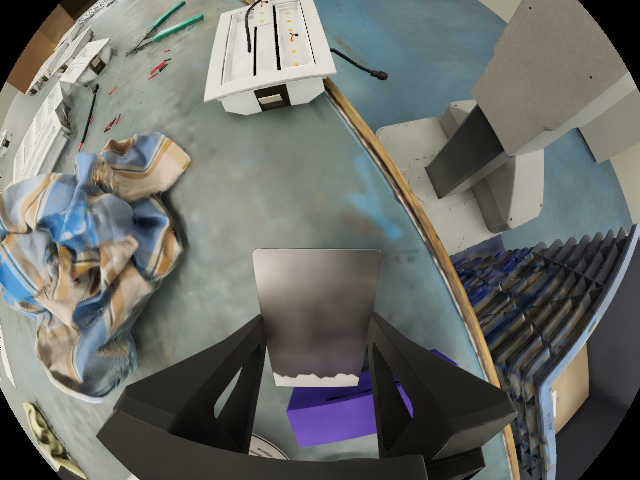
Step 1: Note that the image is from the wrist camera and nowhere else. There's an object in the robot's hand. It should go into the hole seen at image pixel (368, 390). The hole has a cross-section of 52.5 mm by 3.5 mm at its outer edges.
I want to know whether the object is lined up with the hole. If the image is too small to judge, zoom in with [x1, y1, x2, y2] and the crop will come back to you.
[160, 160, 460, 460]
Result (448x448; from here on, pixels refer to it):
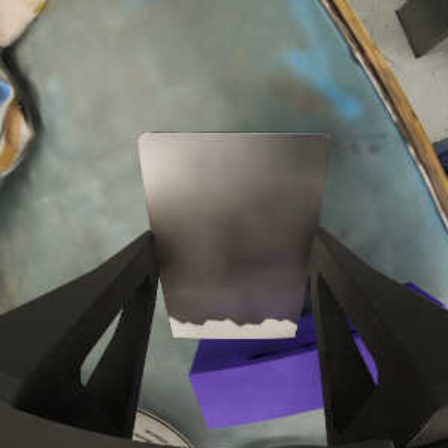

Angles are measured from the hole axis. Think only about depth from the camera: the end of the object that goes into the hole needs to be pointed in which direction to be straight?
Toward the camera

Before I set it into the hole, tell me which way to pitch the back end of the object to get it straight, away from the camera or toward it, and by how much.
Away from the camera by 33.2°

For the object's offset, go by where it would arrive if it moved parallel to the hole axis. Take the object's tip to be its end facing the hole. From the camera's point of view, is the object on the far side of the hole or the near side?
The far side

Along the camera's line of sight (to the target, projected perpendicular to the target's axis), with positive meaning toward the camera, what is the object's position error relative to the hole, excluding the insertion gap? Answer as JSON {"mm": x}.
{"mm": -4.5}

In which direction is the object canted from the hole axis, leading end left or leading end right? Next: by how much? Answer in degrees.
left, 11.3°

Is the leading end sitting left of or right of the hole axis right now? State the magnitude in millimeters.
left, 29.5 mm

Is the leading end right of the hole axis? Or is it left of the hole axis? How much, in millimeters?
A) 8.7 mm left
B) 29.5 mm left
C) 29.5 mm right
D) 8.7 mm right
B

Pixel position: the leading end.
(233, 337)

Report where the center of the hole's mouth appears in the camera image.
(310, 344)

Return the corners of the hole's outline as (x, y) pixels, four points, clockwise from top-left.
(247, 356), (370, 324), (372, 327), (247, 360)

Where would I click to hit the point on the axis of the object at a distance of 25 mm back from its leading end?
(233, 302)

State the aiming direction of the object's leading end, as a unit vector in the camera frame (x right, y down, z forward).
[-0.01, 0.92, 0.40]

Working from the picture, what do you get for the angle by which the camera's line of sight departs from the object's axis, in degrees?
31.8°

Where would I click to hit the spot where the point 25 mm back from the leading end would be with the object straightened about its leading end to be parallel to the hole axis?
(218, 283)

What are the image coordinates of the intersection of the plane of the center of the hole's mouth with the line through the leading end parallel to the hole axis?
(239, 356)
